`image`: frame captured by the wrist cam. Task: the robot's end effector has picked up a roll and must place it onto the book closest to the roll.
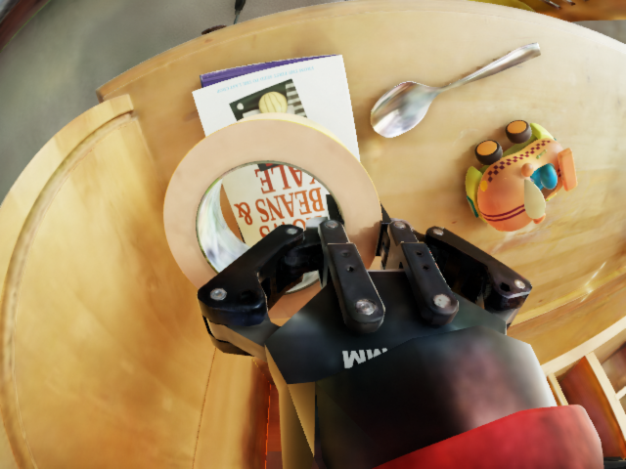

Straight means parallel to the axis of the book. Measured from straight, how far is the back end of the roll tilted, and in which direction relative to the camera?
5°, toward the camera
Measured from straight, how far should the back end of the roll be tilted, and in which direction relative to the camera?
5°, away from the camera
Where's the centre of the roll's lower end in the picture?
x=275, y=203
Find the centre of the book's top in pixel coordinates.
x=293, y=185
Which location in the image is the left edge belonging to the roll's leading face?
x=190, y=192
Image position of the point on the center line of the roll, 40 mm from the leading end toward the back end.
x=268, y=231
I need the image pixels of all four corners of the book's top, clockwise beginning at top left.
x=190, y=92, x=342, y=52, x=373, y=262, x=261, y=281
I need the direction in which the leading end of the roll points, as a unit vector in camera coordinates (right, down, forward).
[-0.04, -0.47, 0.88]
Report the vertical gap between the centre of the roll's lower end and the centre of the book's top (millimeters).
29.1 mm
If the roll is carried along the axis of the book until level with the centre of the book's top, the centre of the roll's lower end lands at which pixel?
x=278, y=185
